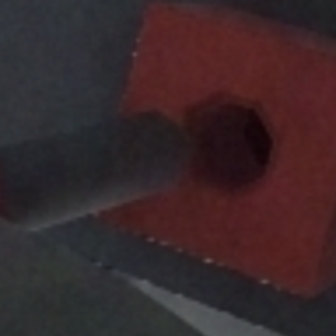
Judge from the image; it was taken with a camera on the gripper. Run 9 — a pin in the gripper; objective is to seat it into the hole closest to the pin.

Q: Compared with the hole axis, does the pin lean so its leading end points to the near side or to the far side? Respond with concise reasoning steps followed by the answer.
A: If it were straight, the pin would be seen about 20° from end-on
It's seen about 32° from end-on
Its tail end leans 32 - 20 = 12° to the far side, so its leading end points to the near side
Answer: Near side
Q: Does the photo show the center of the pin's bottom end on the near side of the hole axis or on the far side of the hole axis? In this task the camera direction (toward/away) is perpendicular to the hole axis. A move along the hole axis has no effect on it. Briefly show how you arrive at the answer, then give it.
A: Leading end at (168, 146), hole at (226, 145)
Gap along the axis ≈ 16.4 mm
Pushed straight in, it lands at (209, 137)
Its miss has a component of 14.4 px to the far side
Scale that way ≈ 7.0 px/mm
Offset = 14.4 / 7.0 = 2.1 mm
Answer: Far side
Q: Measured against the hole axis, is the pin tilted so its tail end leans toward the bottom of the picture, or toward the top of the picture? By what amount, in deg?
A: 2 degrees down
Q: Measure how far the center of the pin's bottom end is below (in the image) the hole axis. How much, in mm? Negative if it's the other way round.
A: -1.6
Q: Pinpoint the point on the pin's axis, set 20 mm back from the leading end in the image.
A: (82, 169)
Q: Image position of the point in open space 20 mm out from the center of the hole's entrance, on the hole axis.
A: (177, 157)
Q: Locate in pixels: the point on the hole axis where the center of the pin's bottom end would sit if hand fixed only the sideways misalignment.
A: (186, 154)
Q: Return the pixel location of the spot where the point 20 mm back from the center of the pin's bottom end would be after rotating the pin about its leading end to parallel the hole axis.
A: (111, 158)
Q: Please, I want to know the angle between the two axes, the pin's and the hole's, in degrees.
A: 12
